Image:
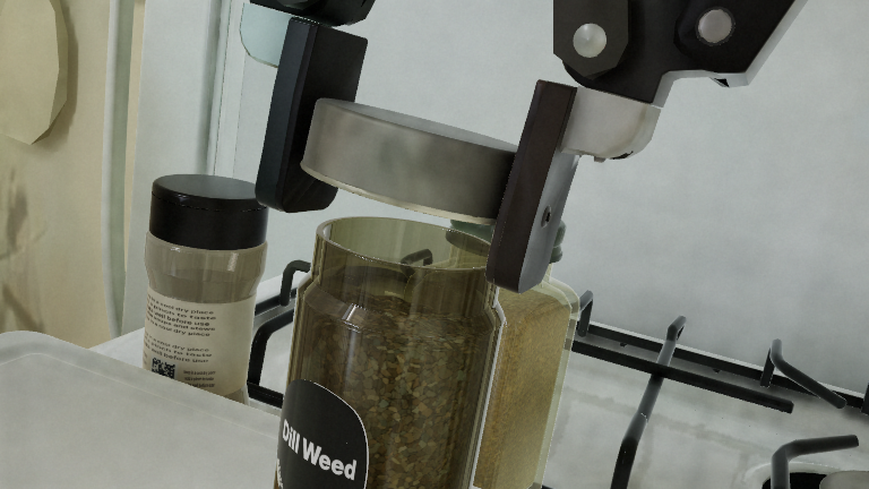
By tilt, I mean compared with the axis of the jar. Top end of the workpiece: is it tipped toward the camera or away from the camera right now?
away
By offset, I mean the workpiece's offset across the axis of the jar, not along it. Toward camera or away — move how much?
4.1 mm away from the camera.
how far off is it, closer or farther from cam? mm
closer, 4.1 mm
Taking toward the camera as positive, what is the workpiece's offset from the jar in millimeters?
4.1 mm
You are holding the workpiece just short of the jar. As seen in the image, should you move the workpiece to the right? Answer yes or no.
Yes
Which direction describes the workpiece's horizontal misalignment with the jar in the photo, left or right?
Left
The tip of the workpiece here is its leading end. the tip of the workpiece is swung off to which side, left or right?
left
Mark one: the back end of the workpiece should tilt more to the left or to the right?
left
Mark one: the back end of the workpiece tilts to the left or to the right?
right
